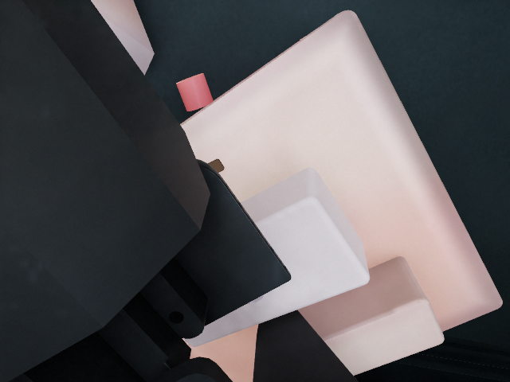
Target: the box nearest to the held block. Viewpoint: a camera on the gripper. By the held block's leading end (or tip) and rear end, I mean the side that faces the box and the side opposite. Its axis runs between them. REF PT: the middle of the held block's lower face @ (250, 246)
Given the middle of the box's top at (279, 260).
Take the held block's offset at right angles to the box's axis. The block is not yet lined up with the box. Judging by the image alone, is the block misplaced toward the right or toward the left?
Toward the left

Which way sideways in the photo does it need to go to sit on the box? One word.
right

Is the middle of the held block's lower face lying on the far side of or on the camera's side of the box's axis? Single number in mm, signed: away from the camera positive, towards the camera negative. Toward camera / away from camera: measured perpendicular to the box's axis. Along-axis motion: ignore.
-17.4

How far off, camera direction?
17.4 mm too close to the camera.

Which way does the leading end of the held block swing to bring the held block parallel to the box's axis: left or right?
left

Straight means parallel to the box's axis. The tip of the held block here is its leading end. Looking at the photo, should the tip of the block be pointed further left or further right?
It should be pointed further left.

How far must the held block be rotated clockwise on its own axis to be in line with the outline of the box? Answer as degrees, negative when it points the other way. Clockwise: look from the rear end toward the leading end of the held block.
0

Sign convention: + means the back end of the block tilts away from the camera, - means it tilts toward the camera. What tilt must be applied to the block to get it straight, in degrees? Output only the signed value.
-9

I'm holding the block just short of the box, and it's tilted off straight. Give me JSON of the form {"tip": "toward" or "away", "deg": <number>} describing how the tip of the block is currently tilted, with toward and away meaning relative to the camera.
{"tip": "toward", "deg": 9}

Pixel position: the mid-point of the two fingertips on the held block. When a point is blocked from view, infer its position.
(249, 265)

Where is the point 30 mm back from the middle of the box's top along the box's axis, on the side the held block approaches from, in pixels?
(278, 302)

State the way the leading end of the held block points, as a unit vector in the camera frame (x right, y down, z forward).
[0.10, -0.51, 0.85]

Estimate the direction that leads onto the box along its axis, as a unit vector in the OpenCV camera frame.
[0.06, -0.38, 0.92]

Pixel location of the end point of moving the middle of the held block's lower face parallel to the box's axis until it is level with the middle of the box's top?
(253, 224)

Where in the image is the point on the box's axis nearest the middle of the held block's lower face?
(279, 284)
